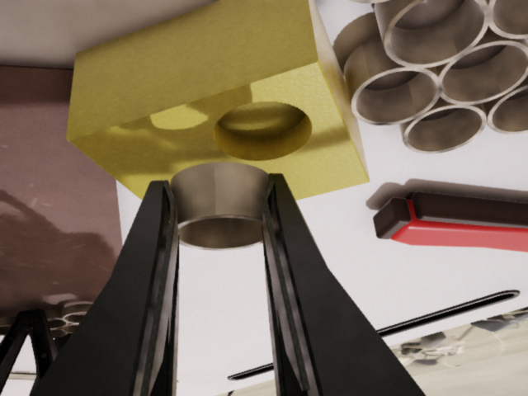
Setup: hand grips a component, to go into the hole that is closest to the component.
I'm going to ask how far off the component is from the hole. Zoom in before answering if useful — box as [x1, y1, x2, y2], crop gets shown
[70, 0, 350, 280]
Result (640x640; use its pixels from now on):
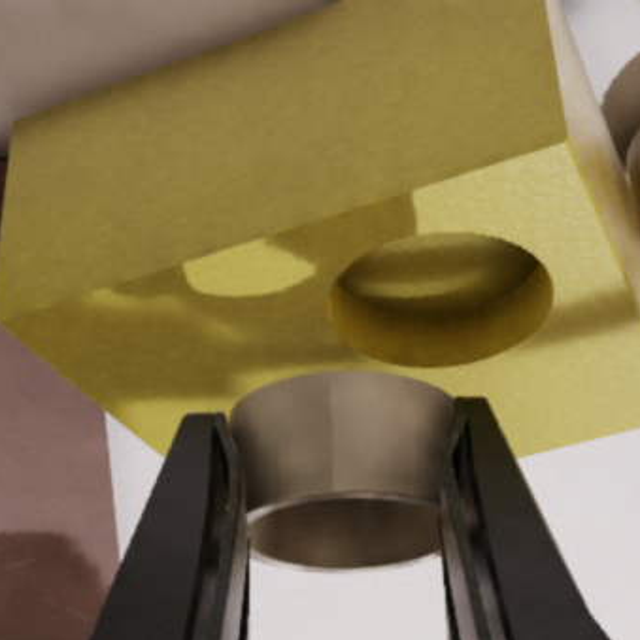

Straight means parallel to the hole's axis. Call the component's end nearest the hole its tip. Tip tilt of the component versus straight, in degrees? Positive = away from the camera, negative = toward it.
-6°

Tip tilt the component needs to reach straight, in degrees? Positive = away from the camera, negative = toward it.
+6°

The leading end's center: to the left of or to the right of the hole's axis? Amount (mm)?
11 mm left
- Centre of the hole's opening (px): (440, 305)
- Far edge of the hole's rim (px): (441, 367)
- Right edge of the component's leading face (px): (464, 417)
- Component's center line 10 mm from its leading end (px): (349, 509)
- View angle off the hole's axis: 54°
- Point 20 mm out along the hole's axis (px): (455, 456)

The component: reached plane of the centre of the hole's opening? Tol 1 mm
No
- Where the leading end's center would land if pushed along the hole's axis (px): (341, 312)
